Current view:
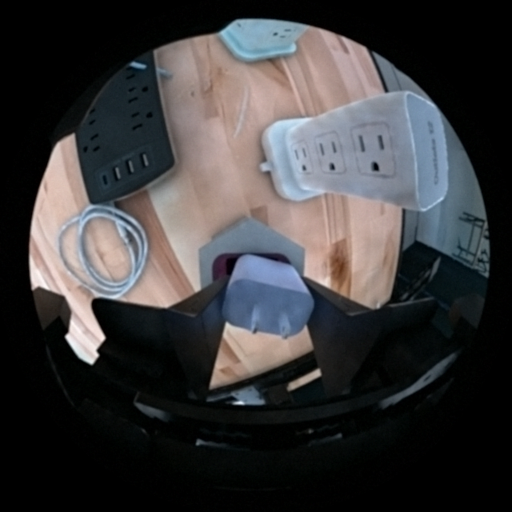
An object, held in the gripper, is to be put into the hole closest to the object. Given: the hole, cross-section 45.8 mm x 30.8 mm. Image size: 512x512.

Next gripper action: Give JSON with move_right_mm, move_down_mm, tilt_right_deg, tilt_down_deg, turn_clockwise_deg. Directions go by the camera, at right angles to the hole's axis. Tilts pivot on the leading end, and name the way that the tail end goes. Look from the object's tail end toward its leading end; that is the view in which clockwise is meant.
{"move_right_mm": -8.8, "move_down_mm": 1.9, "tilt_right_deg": 0, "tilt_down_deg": -7, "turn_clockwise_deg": -15}
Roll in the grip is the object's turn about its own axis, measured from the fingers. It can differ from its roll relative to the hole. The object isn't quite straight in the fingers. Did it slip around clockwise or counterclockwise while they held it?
It slipped around clockwise, 13 degrees.
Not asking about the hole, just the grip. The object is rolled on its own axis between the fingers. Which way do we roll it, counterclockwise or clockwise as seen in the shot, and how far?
Counterclockwise, 13°
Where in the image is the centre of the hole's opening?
[251, 279]
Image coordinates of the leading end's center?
[264, 277]
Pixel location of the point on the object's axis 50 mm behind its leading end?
[269, 320]
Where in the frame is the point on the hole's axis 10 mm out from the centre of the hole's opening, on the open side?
[251, 283]
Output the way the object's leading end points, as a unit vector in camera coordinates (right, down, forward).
[0.00, -0.25, 0.97]
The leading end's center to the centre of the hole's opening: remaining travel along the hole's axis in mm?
Hard to tell at this size: about 0 to 10 mm. A closer look would settle it.
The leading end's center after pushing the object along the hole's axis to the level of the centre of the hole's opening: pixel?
[264, 277]
